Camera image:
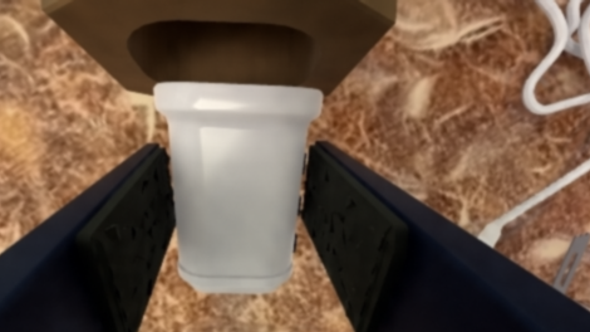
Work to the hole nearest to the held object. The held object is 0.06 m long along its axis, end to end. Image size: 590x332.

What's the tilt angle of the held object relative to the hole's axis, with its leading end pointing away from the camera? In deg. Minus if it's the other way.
-16
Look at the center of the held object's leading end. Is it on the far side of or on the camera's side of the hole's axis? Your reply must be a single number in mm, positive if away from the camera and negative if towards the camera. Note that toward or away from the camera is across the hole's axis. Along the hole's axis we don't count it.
2
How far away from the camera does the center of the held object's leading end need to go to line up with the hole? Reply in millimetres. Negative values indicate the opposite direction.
-2
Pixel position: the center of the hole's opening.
(226, 66)
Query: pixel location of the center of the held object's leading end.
(239, 89)
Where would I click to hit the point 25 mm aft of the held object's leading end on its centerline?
(237, 179)
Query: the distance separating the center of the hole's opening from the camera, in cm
8.5 cm
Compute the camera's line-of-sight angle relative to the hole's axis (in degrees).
67
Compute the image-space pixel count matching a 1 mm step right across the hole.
3.8
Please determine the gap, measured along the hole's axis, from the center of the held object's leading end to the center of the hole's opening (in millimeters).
5
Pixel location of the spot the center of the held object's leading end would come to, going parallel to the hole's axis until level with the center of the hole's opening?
(239, 70)
